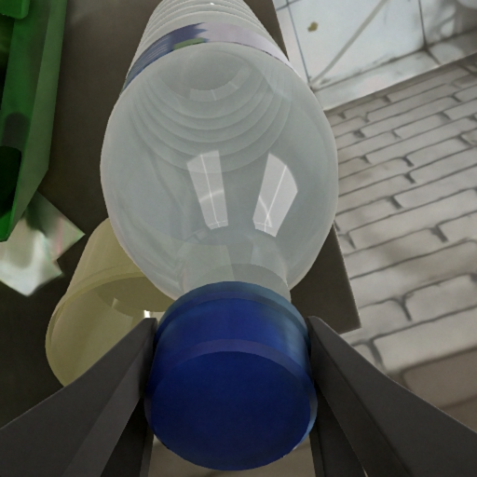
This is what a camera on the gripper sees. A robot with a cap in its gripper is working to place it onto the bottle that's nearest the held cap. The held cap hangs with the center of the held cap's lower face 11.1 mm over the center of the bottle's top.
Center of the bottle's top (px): (238, 306)
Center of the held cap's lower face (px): (232, 348)
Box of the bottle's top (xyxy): [184, 263, 291, 345]
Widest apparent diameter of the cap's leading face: 155 px
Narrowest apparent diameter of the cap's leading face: 125 px
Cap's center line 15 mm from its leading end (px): (231, 396)
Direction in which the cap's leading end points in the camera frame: [0.01, -0.43, 0.90]
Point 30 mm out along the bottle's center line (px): (252, 409)
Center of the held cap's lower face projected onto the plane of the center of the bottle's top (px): (228, 315)

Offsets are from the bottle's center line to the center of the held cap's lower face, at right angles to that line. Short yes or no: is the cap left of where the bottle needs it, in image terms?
Yes

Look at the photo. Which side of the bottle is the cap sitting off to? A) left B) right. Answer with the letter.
A

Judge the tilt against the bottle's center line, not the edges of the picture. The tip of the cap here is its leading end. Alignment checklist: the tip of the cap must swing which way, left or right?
left

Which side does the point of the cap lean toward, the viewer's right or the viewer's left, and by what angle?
The viewer's right, 4.7°

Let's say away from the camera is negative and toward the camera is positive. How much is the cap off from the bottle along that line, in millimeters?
-2.5 mm

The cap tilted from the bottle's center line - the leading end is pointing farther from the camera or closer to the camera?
Farther

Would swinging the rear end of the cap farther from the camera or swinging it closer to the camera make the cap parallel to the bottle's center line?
Farther
